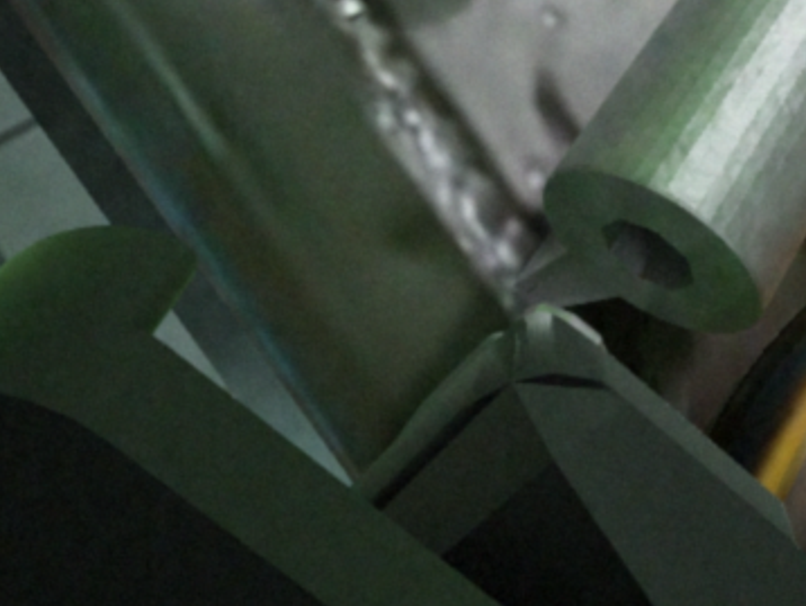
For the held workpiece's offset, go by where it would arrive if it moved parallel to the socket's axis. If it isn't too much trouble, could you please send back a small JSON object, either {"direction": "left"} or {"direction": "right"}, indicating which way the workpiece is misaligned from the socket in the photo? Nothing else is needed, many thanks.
{"direction": "left"}
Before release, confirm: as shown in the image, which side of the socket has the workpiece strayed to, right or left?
Left
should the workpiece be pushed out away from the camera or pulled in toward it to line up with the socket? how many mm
pushed out away from the camera, 4 mm
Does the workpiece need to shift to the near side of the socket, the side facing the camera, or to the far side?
far
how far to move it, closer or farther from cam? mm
farther, 4 mm
